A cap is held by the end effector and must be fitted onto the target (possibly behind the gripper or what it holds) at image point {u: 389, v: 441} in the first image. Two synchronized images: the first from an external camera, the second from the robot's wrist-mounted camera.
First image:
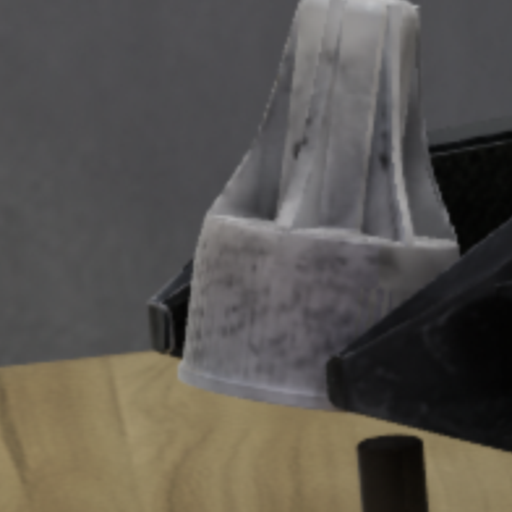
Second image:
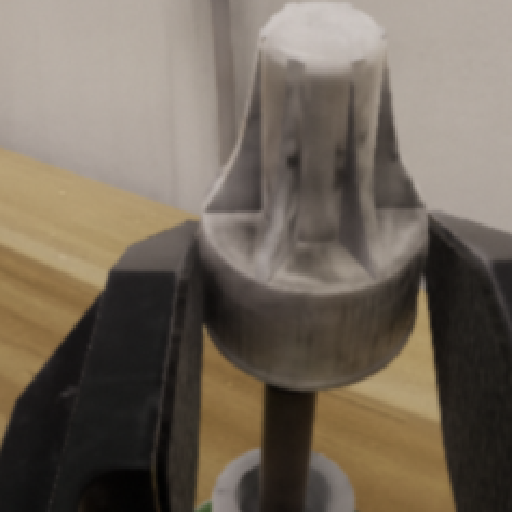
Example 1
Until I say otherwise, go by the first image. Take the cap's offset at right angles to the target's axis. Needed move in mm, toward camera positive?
-2 mm
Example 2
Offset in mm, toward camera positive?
2 mm
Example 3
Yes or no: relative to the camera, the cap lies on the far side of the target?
No
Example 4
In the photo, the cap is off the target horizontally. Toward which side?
The left side
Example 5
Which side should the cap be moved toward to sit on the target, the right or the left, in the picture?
right
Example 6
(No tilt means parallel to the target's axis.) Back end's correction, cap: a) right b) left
b
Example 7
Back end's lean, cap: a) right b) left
a
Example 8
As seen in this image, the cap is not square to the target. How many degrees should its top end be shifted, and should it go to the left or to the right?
12 degrees, to the left
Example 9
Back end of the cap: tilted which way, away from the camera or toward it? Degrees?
Away from the camera, 6°
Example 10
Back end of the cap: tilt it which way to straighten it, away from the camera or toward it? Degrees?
Toward the camera, 6°
